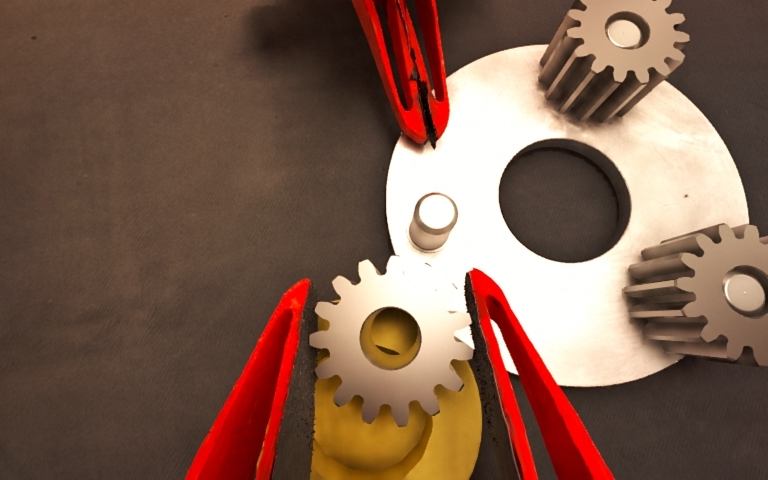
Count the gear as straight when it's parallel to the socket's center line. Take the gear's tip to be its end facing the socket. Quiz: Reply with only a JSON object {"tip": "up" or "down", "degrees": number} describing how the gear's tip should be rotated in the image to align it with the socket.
{"tip": "down", "degrees": 2.6}
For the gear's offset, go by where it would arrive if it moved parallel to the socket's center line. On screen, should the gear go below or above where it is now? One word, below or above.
below
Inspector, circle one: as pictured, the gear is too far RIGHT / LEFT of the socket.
Right
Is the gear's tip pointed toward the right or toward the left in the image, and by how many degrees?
Toward the right, 2.5°
